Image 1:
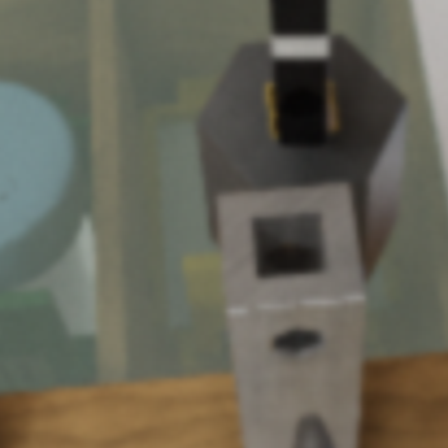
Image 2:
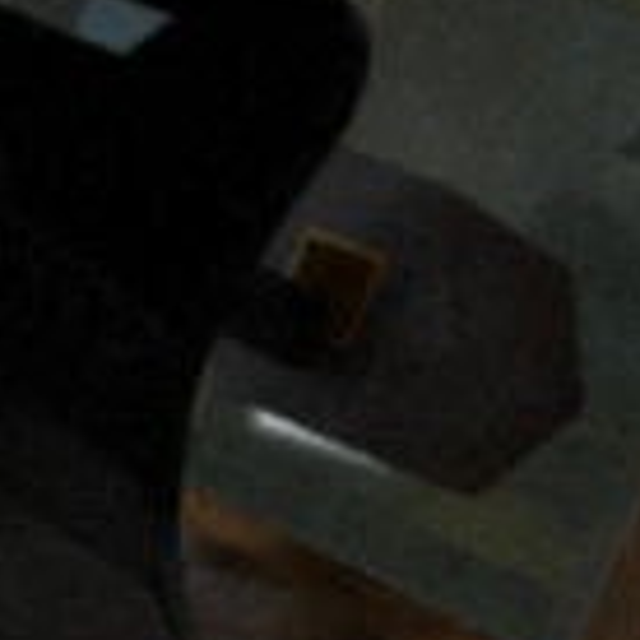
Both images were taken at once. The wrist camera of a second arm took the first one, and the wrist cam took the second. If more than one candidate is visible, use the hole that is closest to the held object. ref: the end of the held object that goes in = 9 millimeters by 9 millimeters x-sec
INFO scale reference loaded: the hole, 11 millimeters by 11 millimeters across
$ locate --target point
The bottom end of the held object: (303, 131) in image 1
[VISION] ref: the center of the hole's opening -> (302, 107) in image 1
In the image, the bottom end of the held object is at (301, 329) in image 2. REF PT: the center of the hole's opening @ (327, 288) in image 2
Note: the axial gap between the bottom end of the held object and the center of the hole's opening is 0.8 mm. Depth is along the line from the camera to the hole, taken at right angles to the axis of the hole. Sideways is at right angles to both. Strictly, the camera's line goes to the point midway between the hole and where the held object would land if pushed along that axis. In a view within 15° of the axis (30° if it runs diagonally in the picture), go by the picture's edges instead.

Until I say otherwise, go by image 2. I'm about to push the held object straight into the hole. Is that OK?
Not yet. Turn the held object 6 deg counterclockwise, as seen from its back end. Move the held object 5.9 mm up in the image. Then slide it straight in.
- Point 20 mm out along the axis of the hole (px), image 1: (300, 36)
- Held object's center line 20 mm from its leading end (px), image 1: (301, 59)
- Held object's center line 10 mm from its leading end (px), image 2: (261, 309)
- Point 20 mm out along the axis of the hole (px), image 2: (246, 245)
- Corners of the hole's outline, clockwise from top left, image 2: (310, 233), (381, 261), (345, 344), (274, 314)
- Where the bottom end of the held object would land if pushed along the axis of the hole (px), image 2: (304, 331)
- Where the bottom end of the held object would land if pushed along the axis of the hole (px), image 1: (303, 134)

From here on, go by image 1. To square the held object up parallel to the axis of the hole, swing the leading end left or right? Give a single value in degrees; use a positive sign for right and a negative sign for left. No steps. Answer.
0
